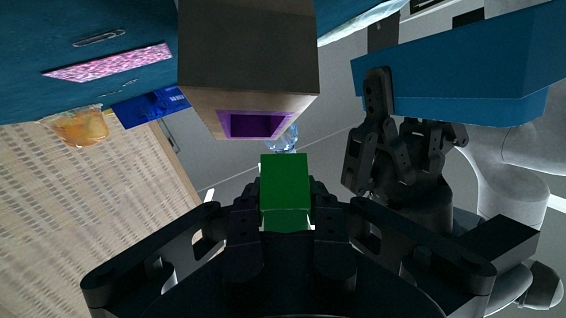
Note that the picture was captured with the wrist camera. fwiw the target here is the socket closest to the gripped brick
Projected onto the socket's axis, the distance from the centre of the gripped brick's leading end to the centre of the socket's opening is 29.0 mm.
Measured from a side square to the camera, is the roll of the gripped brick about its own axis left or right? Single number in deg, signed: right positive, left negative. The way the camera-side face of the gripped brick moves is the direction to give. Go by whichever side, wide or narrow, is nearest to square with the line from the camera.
0.2
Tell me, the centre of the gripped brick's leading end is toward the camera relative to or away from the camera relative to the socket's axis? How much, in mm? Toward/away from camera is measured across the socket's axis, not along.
Hard to tell from this view: somewhere between 9 mm away and 22 mm away. I'd look again from closer, or from another side.
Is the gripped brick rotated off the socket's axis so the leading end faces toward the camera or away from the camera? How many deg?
away, 14.6°
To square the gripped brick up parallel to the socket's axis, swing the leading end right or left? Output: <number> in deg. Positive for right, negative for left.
-1.2
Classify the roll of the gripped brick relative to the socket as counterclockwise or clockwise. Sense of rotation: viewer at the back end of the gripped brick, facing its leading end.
counterclockwise
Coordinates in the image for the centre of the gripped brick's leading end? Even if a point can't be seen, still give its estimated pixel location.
(283, 167)
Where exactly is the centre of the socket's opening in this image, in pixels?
(252, 128)
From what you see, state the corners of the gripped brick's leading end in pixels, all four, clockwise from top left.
(260, 154), (307, 152), (300, 175), (267, 176)
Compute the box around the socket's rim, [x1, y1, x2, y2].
[223, 113, 286, 137]
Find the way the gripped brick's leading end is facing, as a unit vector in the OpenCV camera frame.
[-0.03, -0.94, 0.33]
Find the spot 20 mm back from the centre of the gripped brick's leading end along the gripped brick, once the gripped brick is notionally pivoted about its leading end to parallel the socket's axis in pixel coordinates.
(284, 192)
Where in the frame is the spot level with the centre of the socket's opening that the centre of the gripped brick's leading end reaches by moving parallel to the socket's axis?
(282, 131)
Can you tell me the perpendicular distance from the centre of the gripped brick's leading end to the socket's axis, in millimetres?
26 mm
